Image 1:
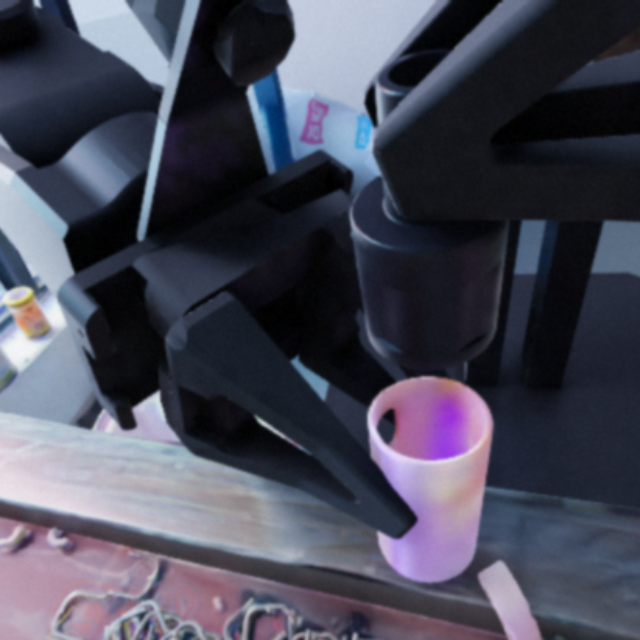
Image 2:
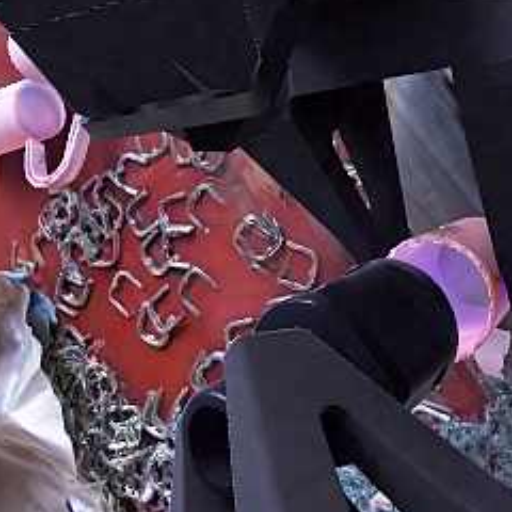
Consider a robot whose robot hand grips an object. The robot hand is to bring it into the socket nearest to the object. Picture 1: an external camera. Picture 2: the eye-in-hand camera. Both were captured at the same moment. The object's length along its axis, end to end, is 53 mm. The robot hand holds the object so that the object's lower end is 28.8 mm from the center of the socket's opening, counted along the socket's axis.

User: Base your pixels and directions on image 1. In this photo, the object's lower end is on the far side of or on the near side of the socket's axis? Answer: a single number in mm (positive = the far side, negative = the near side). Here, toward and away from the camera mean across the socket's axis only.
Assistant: 0.6

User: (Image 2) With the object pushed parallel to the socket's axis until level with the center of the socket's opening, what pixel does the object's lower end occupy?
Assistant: (434, 296)

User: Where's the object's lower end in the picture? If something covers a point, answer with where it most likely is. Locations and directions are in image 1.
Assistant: (429, 324)

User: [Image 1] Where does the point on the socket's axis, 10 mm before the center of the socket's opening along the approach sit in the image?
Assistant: (429, 388)

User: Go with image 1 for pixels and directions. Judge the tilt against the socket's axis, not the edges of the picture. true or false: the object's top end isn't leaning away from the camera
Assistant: true

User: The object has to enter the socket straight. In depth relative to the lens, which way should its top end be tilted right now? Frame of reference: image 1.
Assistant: Away from the lens

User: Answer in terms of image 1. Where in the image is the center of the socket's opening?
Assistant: (428, 416)

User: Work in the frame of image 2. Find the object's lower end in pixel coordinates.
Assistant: (396, 324)

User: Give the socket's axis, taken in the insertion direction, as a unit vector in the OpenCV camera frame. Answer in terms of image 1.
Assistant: [0.15, 0.74, 0.66]

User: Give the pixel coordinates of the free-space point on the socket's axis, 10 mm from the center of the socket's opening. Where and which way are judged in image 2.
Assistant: (421, 307)

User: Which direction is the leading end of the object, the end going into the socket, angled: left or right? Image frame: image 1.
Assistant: right

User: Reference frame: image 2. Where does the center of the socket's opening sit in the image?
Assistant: (432, 298)

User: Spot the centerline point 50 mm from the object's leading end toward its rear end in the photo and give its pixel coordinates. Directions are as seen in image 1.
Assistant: (425, 89)

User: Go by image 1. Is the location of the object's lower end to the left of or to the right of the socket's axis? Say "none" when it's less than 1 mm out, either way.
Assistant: none

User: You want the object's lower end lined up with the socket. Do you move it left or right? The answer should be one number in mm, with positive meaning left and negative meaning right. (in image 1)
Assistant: -0.2

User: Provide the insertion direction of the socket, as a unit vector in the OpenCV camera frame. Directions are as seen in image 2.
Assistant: [0.42, 0.06, 0.90]

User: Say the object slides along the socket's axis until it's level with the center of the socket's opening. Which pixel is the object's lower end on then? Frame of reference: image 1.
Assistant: (427, 414)

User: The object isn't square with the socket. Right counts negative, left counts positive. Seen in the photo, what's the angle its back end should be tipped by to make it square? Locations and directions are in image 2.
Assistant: -8.4°

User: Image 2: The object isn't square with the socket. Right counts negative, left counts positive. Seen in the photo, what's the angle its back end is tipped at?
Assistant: 8.4°
